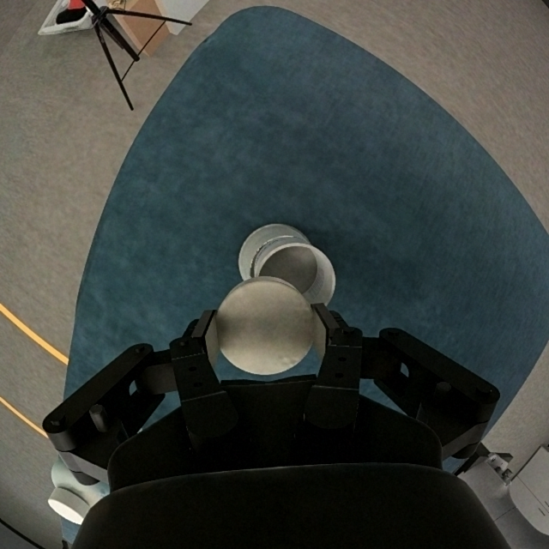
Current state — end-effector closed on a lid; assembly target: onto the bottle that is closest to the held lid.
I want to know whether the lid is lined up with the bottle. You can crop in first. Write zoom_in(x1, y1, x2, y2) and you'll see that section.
zoom_in(140, 170, 380, 410)
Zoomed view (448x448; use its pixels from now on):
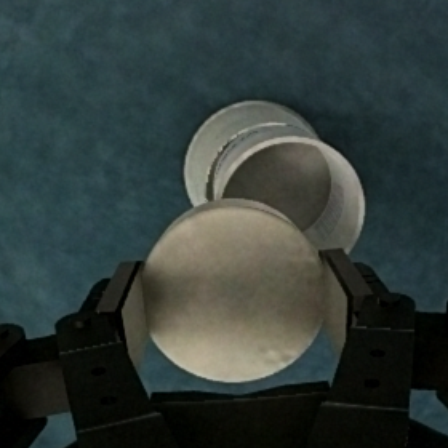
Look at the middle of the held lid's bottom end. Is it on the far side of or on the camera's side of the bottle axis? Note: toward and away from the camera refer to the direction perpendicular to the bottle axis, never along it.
far side
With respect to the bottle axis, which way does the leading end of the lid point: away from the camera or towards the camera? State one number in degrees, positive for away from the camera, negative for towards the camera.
4
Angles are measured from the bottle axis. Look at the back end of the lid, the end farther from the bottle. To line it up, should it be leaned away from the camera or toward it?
Away
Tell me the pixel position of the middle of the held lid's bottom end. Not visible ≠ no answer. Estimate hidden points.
(232,279)
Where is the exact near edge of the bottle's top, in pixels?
(271,138)
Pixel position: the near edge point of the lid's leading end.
(208,201)
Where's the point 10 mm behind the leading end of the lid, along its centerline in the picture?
(233,290)
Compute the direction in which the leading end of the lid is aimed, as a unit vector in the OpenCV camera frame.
[-0.05, -0.15, 0.99]
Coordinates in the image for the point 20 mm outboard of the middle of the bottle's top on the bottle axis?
(301,230)
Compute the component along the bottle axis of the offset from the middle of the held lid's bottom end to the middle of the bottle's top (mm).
2.7
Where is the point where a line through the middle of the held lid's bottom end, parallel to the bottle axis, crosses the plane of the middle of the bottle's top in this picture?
(232,276)
